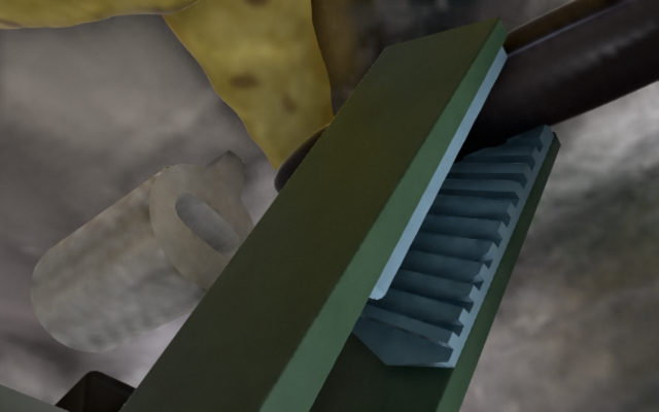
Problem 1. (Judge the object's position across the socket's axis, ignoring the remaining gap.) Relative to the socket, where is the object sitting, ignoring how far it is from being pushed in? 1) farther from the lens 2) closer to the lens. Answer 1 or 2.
1
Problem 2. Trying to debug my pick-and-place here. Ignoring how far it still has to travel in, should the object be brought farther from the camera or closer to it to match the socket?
Closer
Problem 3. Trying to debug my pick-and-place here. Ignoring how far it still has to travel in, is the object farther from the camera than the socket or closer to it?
Farther
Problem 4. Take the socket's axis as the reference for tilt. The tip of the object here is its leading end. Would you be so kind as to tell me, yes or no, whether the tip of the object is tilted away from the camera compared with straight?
Yes
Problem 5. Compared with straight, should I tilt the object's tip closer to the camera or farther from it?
Closer to the camera.
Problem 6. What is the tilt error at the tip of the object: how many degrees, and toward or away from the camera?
5° away from the camera
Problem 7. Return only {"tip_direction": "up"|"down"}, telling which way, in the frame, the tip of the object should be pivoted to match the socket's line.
{"tip_direction": "down"}
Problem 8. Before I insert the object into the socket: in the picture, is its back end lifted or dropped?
Dropped
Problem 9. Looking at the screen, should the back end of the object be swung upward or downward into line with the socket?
upward
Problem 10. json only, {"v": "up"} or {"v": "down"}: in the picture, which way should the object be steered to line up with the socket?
{"v": "up"}
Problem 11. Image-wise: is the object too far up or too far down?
Too far down
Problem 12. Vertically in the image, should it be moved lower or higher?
Higher
